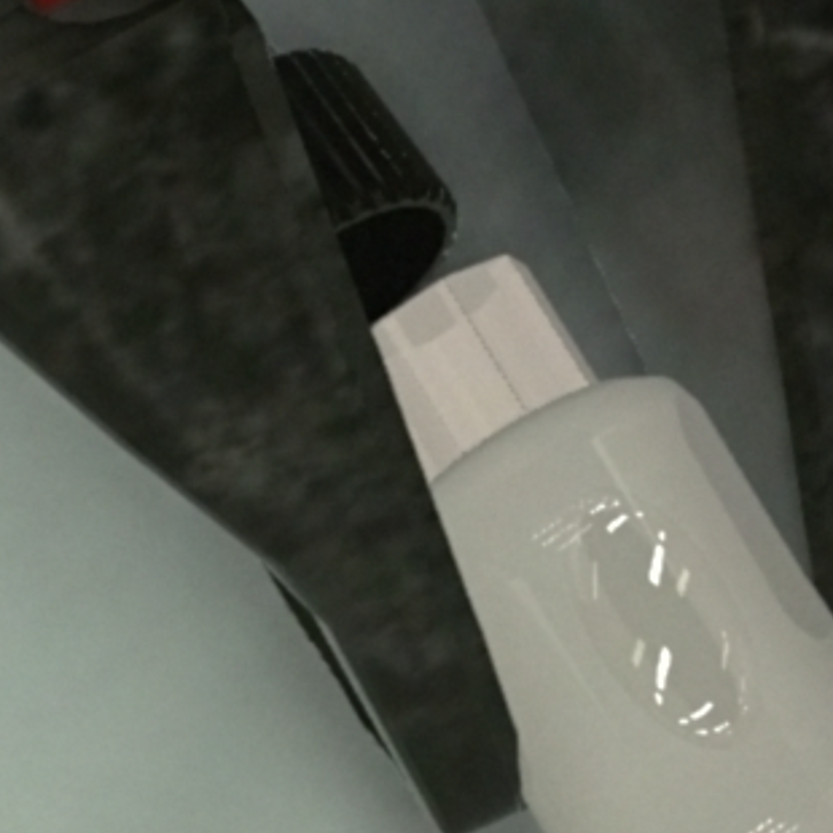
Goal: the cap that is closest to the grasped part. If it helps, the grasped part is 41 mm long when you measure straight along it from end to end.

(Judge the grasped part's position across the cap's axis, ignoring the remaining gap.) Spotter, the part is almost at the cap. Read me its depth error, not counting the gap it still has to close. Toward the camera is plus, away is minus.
+7.9 mm
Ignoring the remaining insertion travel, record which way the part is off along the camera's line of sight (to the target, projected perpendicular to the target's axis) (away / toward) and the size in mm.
Toward, 7.9 mm
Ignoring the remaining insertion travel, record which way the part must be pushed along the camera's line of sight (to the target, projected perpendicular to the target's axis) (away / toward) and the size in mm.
Away, 7.9 mm
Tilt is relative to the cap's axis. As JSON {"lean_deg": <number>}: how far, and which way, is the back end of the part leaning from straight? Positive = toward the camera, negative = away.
{"lean_deg": -9}
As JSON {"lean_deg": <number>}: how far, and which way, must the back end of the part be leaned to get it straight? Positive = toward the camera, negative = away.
{"lean_deg": 9}
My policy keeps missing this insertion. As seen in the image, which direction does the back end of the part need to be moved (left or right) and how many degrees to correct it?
Right, 3 degrees
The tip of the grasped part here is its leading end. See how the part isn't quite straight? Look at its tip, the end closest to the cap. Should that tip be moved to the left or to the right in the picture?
Left
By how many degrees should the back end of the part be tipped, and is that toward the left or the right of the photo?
3°, toward the right.
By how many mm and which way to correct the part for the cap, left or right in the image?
3.2 mm left
